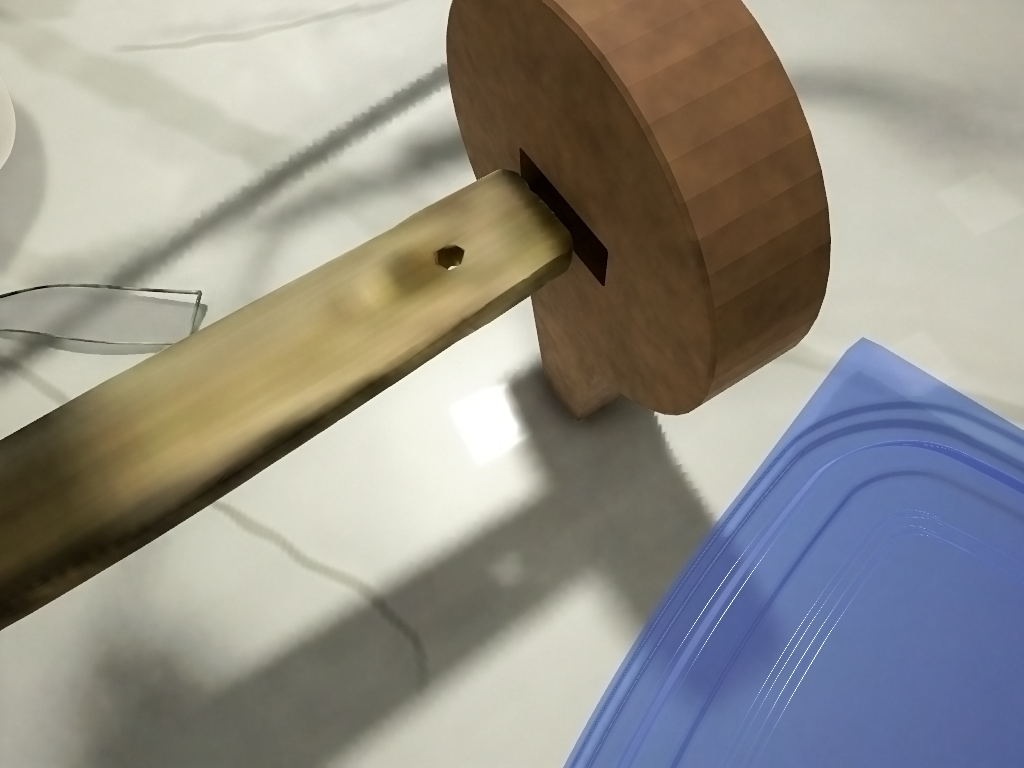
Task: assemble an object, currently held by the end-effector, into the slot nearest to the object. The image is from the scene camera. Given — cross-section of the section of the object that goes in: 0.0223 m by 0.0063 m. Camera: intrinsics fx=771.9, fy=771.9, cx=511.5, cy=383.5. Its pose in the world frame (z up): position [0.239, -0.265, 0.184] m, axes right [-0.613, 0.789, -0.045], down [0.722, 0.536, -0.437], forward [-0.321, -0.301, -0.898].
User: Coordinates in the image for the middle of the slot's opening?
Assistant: (561, 216)
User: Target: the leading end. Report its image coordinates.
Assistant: (546, 212)
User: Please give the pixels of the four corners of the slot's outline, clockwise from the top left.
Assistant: (519, 145), (608, 250), (604, 288), (521, 187)
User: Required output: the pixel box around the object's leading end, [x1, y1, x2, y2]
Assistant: [515, 163, 578, 262]
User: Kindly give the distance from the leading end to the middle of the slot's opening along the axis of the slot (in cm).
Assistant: 0.18 cm
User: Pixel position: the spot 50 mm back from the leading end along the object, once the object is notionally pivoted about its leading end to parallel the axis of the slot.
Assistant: (285, 351)
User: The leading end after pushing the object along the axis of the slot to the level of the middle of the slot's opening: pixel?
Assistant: (555, 207)
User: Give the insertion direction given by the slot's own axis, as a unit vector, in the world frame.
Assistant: [-0.94, 0.35, 0.00]
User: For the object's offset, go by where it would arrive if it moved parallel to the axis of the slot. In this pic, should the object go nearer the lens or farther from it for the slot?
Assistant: Nearer
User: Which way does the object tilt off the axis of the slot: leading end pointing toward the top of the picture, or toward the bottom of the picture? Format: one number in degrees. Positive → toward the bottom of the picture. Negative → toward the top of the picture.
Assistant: -1
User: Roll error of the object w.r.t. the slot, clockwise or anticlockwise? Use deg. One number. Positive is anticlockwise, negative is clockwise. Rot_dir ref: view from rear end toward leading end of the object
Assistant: 0
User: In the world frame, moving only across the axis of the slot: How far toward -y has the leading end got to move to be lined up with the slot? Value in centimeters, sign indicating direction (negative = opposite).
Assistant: -0.19
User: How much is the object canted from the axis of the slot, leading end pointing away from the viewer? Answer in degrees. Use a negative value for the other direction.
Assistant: -1
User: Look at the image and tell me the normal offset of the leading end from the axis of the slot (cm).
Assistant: 0.20 cm
